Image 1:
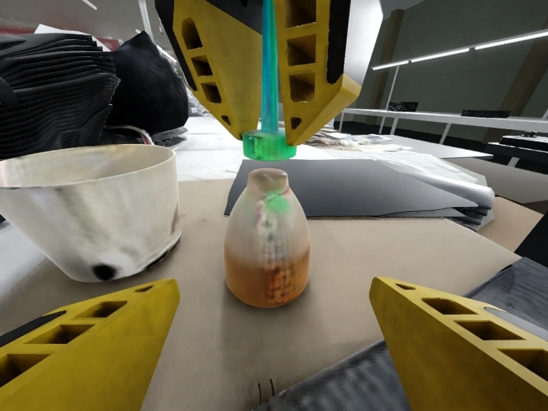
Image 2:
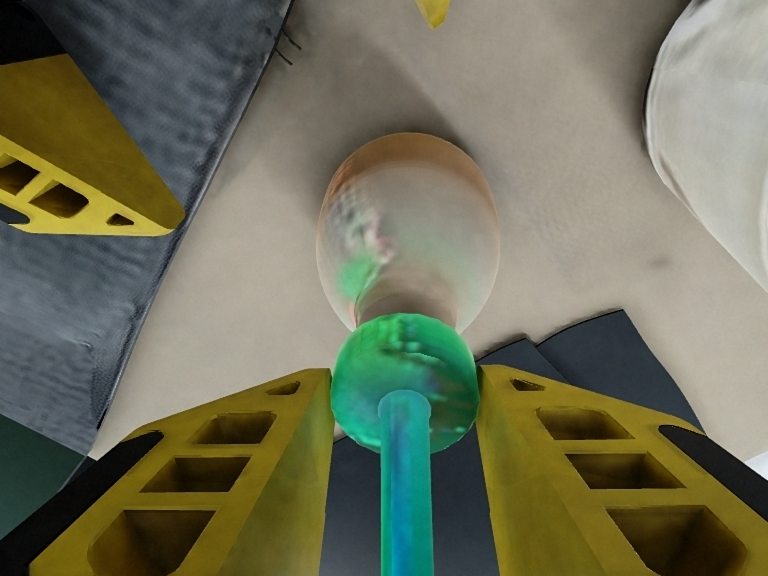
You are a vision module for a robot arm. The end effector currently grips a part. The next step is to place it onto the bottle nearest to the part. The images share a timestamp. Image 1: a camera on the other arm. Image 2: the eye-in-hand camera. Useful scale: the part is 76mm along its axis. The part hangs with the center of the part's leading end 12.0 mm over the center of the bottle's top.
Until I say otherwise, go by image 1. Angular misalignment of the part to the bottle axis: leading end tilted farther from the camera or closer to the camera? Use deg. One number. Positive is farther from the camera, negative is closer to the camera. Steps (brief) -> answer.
Leading end at (269, 154)
50 mm back along its center line: (269, 49)
If it were straight, that would be at (271, 49)
The difference has a component of 0.3 px closer to the camera
At about 0.5 px/mm, that's 0.3 / 0.5 = 0.6 mm
Its rear end leans asin(0.6 / 50) = 1° that way, so its leading end points farther from the camera
Answer: +1
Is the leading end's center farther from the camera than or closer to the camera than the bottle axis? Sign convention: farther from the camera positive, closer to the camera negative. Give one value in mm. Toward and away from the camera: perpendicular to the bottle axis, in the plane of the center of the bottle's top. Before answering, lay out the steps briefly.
Image 1: leading end at (269, 154), bottle at (268, 173)
Image 2: leading end at (404, 370), bottle at (405, 334)
Let g be the gap along the axis, d the offset away from image 1's camera, and s the offset to the right in image 1
s ≈ 0.9 mm
In image 1 it looks 11.7 mm out along the axis: 0.94 g + 0.33 d = 11.7
In image 2 it looks 0.0 mm across the axis (right is positive): 0.58 d - 0.82 s = 0.0
Solving: g = 12.0 mm, d = 1.3 mm
Answer: +1.3
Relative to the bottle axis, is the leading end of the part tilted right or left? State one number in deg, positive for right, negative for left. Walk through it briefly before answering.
Leading end at (269, 154)
50 mm back along its center line: (269, 49)
If it were straight, that would be at (271, 49)
The difference has a component of 2.4 px left
At about 2.09 px/mm, that's 2.4 / 2.09 = 1.1 mm
Its rear end leans asin(1.1 / 50) = 1° that way, so its leading end points right
Answer: +1
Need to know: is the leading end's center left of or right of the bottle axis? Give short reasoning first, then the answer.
Leading end at (269, 154), bottle at (268, 173)
Gap along the axis ≈ 12.0 mm
Pushed straight on, it lands at (269, 173)
Its miss has a component of 1.4 px right
Scale that way ≈ 1.59 px/mm
Offset = 1.4 / 1.59 = 0.9 mm
Answer: Right
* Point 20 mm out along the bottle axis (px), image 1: (268, 140)
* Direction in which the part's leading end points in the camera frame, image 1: [0.00, 0.87, 0.49]
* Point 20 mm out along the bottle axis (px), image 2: (404, 389)
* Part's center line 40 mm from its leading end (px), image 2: (403, 536)
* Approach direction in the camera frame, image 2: [0.05, -0.49, 0.87]
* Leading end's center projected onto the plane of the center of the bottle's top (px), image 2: (405, 339)
